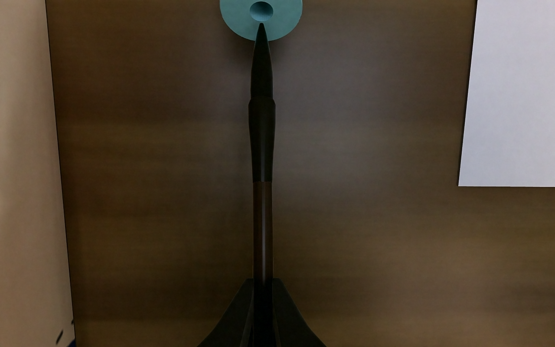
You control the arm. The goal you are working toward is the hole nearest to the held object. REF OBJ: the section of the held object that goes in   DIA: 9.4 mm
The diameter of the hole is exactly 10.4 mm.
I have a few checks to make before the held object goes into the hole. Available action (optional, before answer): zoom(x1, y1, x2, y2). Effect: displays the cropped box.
zoom(210, 0, 330, 120)
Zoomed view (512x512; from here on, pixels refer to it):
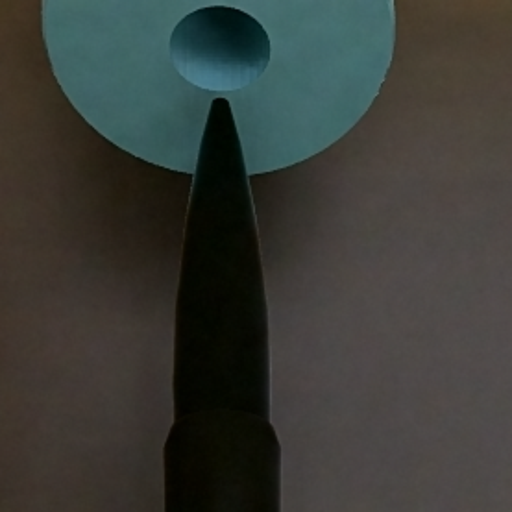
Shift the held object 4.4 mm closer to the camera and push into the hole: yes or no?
No. Tilt the held object's rear end 5 degrees closer to the camera, pivoting on its leading end. Then make that move, and push it straight in.
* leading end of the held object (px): (220, 99)
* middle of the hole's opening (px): (220, 50)
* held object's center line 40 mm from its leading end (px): (222, 452)
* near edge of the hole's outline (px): (219, 5)
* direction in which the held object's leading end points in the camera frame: [-0.02, -0.98, 0.19]
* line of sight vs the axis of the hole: 44 degrees
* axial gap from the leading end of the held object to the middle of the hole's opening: 1.8 mm
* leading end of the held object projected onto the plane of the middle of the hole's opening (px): (220, 85)
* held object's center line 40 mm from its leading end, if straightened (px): (223, 434)
